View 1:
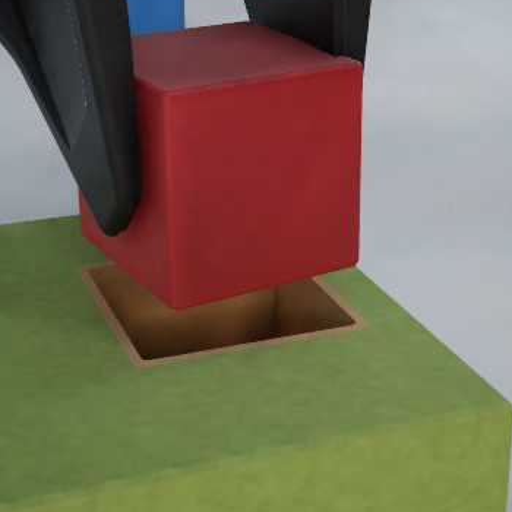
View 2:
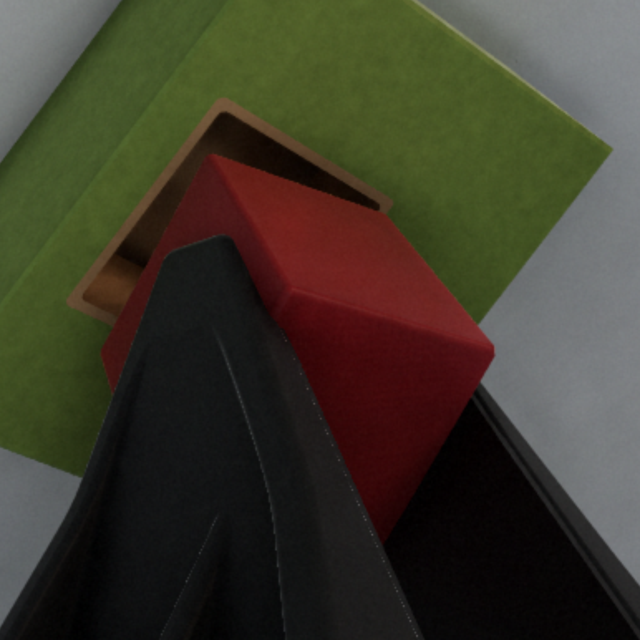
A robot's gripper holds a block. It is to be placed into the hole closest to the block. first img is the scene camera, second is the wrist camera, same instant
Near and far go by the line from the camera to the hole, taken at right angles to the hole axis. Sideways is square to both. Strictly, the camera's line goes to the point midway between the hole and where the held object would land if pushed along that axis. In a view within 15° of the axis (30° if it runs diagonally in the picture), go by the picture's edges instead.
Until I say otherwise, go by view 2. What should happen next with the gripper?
Roll the block 9.6° clockwise, as seen from its back end. Shift the block 0.6 mm right. Then guide it straight in.
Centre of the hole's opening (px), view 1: (215, 295)
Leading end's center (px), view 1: (216, 251)
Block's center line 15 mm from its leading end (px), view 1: (214, 149)
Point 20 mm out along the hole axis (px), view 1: (213, 160)
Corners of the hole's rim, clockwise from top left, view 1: (86, 269), (274, 241), (358, 324), (143, 361)
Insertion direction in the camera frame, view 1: [0.00, 0.94, 0.34]
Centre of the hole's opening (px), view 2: (237, 250)
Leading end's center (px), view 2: (246, 280)
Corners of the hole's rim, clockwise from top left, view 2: (222, 108), (382, 205), (250, 378), (79, 298)
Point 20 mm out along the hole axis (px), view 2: (286, 345)
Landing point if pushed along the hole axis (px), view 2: (232, 252)
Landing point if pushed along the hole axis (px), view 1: (216, 293)
